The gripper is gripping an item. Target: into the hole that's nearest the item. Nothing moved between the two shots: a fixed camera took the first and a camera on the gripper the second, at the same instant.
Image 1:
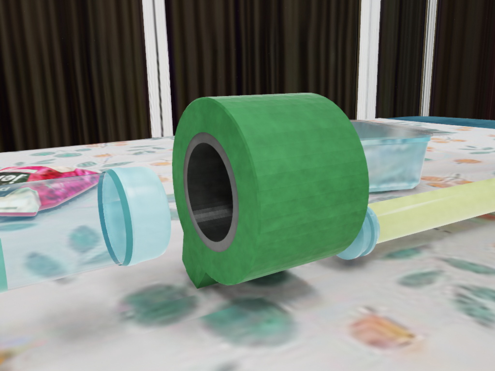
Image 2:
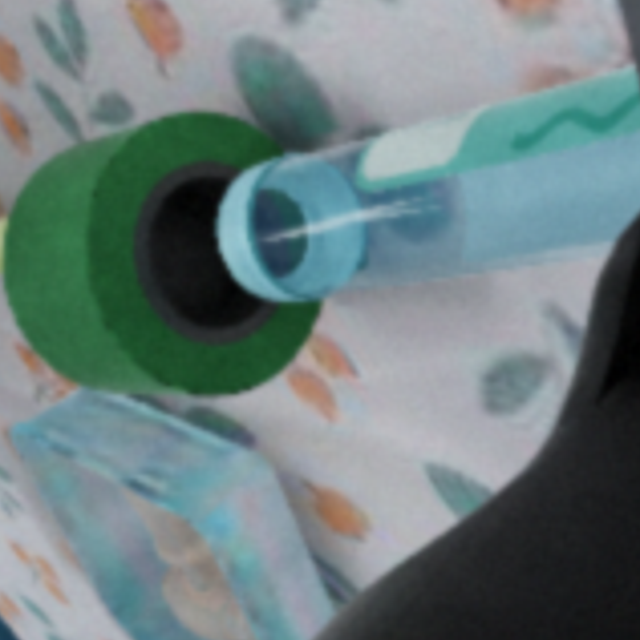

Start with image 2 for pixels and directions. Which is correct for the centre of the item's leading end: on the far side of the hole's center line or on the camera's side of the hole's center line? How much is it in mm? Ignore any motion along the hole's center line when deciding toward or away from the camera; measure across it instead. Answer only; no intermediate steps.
2.1 mm to the far side
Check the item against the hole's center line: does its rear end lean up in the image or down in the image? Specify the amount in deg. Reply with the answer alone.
1° up
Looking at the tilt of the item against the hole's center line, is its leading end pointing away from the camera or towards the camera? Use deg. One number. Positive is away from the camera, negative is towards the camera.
1
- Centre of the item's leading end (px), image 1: [154, 210]
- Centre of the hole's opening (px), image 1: [208, 192]
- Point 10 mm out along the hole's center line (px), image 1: [182, 196]
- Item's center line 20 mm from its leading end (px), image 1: [94, 221]
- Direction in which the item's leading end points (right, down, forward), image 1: [0.84, -0.14, 0.52]
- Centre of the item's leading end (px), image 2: [271, 233]
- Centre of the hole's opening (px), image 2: [214, 252]
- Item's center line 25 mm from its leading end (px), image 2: [341, 220]
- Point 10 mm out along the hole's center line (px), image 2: [238, 249]
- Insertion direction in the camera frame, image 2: [-0.66, 0.23, 0.71]
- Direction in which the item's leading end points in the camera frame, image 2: [-0.66, 0.24, 0.72]
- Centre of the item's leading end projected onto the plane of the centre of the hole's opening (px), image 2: [220, 241]
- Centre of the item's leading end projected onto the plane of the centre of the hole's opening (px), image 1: [209, 201]
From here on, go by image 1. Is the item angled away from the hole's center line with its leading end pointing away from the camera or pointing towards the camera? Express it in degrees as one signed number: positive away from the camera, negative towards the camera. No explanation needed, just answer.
1
